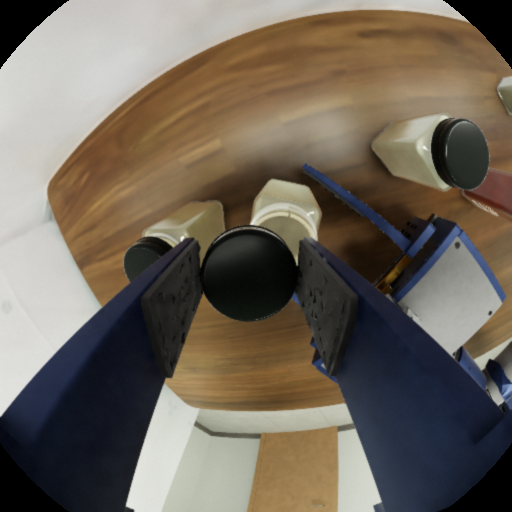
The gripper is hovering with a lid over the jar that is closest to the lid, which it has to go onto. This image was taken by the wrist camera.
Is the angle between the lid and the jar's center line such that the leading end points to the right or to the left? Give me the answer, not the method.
left

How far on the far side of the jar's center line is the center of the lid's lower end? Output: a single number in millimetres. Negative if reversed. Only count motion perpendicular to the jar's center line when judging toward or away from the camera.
+7.9

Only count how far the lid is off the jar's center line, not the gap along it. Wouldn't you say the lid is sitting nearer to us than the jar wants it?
No

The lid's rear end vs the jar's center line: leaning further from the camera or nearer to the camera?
nearer

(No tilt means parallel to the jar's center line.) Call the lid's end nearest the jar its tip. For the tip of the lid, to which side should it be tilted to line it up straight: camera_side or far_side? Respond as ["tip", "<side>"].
["tip", "camera_side"]

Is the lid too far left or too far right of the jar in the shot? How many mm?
Left, 12.5 mm

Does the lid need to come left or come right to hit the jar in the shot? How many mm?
Right, 12.5 mm
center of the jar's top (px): (281, 245)
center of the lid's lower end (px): (248, 270)
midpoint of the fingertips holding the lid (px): (249, 267)
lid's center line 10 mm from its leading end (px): (249, 277)
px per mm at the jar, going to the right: 2.0
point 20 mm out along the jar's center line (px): (279, 265)
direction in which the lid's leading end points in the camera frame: [-0.05, -0.23, 0.97]
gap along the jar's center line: 17.4 mm
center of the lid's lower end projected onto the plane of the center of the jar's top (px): (254, 253)
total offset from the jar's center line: 14.7 mm
